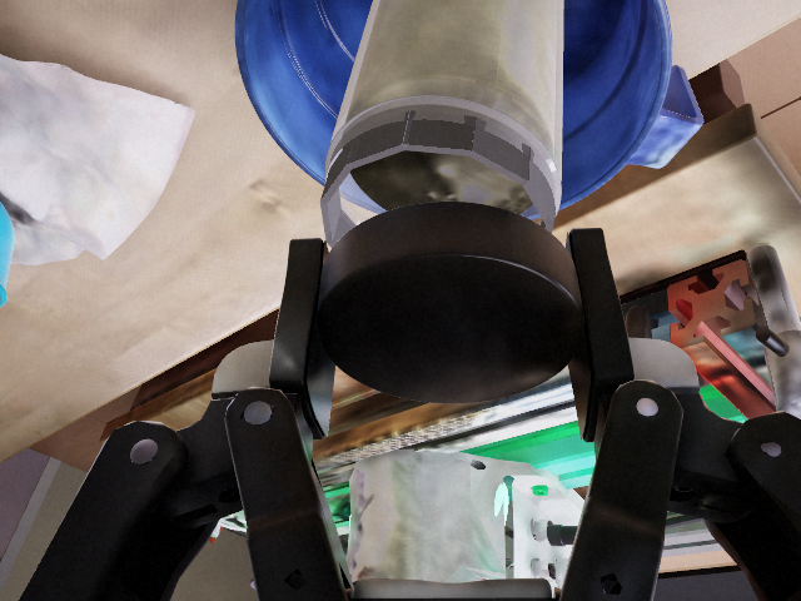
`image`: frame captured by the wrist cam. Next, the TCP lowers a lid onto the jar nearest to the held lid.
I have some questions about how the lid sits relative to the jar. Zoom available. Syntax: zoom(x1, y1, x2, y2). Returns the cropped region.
zoom(210, 70, 650, 510)
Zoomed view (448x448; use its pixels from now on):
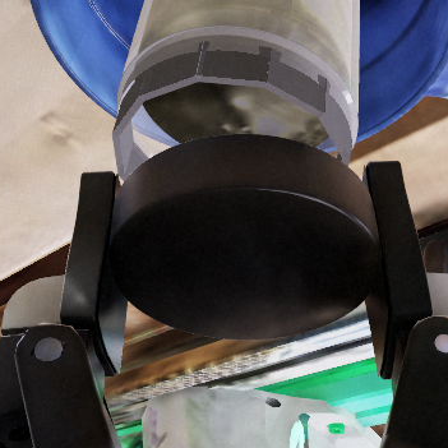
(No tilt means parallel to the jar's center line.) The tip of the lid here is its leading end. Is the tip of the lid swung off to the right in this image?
No.
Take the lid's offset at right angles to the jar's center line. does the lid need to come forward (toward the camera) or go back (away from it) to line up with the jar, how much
forward, 11.4 mm
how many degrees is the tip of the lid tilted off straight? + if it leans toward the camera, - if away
-3°
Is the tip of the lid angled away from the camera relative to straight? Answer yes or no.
yes
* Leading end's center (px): [242, 222]
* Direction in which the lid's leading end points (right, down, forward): [0.02, -0.78, 0.62]
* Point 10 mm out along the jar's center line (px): [221, 206]
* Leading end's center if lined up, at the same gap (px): [225, 183]
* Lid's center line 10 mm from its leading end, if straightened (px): [236, 263]
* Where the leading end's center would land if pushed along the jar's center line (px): [244, 206]
